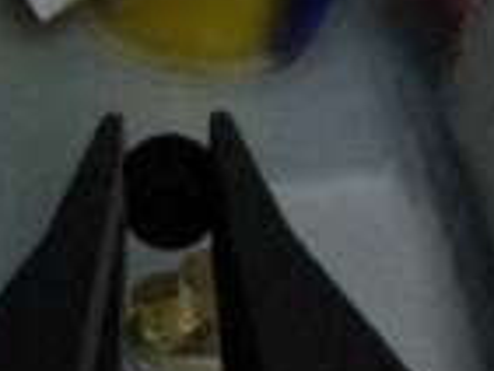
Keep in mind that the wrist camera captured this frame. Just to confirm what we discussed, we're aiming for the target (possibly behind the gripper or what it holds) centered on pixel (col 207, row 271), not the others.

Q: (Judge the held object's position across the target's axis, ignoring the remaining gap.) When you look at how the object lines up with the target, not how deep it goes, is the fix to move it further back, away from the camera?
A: Yes
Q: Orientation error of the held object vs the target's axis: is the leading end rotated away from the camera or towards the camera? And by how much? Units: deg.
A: towards, 12°
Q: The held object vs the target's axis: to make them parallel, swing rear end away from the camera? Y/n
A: no
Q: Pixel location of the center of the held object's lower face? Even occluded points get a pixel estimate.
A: [170, 217]
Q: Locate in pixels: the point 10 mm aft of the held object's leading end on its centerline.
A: [169, 179]
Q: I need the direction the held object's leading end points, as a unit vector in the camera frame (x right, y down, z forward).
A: [0.01, 0.75, 0.66]
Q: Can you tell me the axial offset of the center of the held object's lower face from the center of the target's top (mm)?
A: 30.3 mm
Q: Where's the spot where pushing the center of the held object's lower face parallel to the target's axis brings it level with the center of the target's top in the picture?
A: [174, 281]
